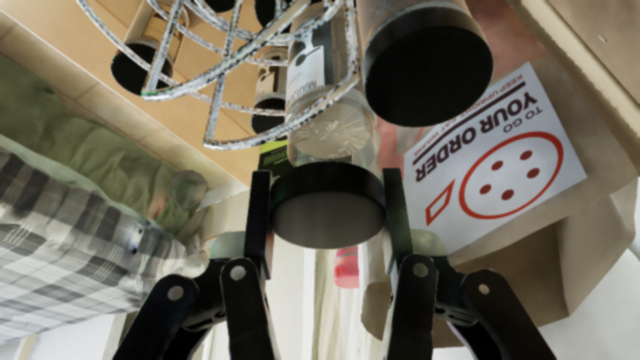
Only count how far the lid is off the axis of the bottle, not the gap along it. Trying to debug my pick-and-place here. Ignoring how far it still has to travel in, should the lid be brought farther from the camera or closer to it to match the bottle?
Farther
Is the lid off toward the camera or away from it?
toward
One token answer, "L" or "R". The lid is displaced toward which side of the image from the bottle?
L
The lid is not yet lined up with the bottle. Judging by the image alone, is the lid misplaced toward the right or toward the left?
Toward the left
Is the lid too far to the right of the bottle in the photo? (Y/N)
N
